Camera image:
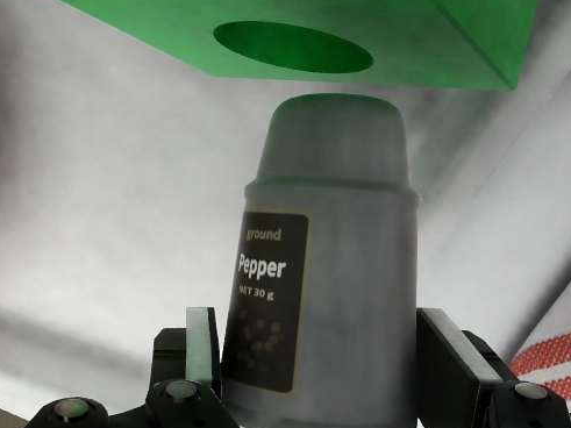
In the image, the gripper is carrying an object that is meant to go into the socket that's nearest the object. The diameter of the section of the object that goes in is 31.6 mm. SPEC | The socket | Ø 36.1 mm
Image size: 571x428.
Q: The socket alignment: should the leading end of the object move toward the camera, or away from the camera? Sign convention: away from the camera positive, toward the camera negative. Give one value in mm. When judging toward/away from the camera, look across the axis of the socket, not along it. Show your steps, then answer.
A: Leading end at (338, 101), socket at (292, 49)
Gap along the axis ≈ 9.5 mm
Pushed straight in, it lands at (348, 58)
Its miss has a component of 1.4 px toward the camera
Scale that way ≈ 1.21 px/mm
Offset = 1.4 / 1.21 = 1.2 mm
Final answer: +1.2

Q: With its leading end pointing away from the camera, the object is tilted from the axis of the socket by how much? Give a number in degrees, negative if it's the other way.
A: -1

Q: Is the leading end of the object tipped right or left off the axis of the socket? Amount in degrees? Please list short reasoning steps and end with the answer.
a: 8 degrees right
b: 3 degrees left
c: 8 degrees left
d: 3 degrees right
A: Leading end at (338, 101)
50 mm back along its center line: (320, 325)
If it were straight, that would be at (290, 321)
The difference has a component of 29.9 px right
At about 4.45 px/mm, that's 29.9 / 4.45 = 6.7 mm
Its rear end leans asin(6.7 / 50) = 8° that way, so its leading end points left
Final answer: c

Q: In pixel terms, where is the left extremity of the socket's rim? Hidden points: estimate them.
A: (213, 35)

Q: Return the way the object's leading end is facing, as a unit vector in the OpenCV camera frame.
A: [0.07, -0.99, -0.09]

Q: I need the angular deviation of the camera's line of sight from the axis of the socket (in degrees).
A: 75 degrees

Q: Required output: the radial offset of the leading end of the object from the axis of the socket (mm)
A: 12.5 mm
